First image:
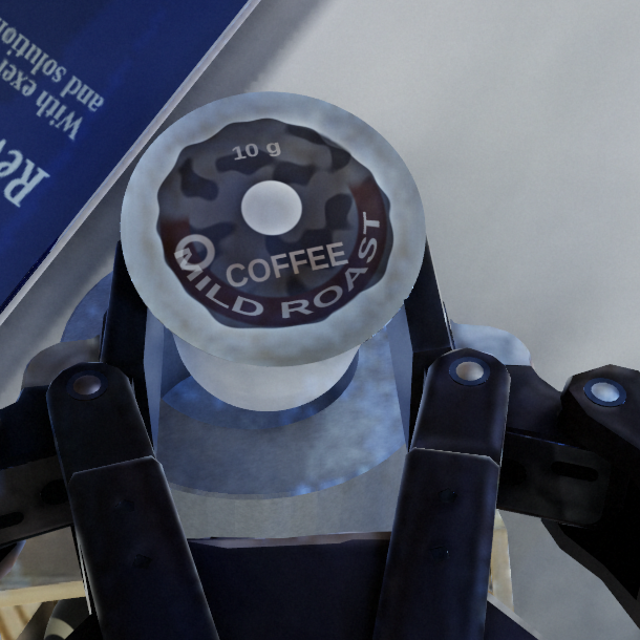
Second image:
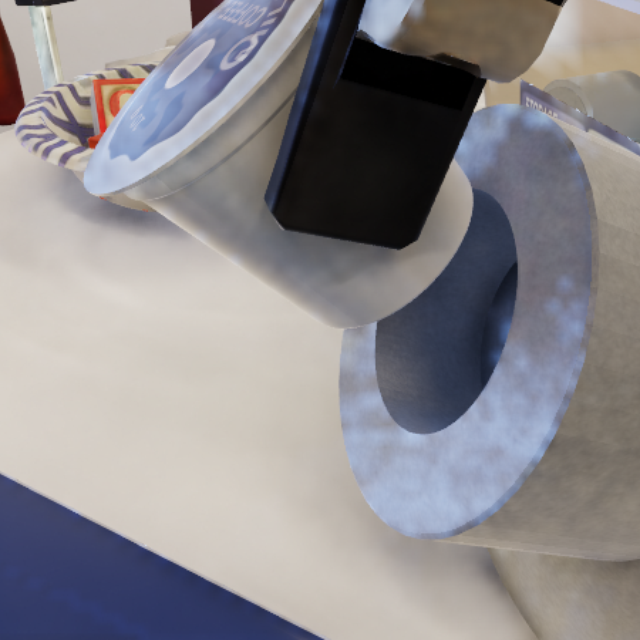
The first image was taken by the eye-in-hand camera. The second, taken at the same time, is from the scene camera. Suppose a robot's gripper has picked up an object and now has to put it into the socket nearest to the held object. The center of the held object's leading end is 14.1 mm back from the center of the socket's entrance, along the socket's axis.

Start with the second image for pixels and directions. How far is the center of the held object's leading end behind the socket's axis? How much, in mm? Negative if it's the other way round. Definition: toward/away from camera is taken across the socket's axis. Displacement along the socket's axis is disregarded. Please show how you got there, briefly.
The second image: leading end at (386, 243), socket at (436, 306)
The first image: leading end at (266, 323), socket at (249, 346)
Let g be the gap along the axis, d the offset away from the second image's camera, and s the offset downward in the second image
s ≈ -8.5 mm
In the second image it looks 11.6 mm out along the axis: 0.86 g + 0.52 d + 0.02 s = 11.6
In the first image it looks 3.4 mm across the axis (right is positive): 0.89 d - 0.45 s = 3.4
Solving: g = 14.0 mm, d = -0.5 mm
=> -0.5

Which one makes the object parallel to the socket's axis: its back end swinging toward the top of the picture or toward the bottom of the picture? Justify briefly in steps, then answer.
Leading end at (386, 243)
30 mm back along its center line: (275, 130)
If it were straight, that would be at (228, 194)
The difference has a component of 72.4 px toward the top of the picture
At about 6.2 px/mm, that's 72.4 / 6.2 = 11.7 mm
Its back end leans asin(11.7 / 30) = 23° that way, so its leading end points toward the bottom of the picture
=> down

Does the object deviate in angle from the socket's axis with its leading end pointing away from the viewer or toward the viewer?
away
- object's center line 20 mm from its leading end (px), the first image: (269, 283)
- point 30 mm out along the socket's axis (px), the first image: (250, 236)
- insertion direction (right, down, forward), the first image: [-0.02, 0.76, 0.65]
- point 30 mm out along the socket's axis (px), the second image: (291, 266)
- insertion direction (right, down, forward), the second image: [0.87, 0.28, 0.42]
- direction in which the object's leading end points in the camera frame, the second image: [0.59, 0.61, 0.53]
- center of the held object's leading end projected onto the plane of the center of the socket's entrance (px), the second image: (450, 263)
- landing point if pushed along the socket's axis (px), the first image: (265, 373)

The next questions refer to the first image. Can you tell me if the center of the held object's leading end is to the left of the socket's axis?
no

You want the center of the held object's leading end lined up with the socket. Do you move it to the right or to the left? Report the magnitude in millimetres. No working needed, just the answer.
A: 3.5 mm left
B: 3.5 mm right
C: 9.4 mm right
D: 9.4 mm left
A
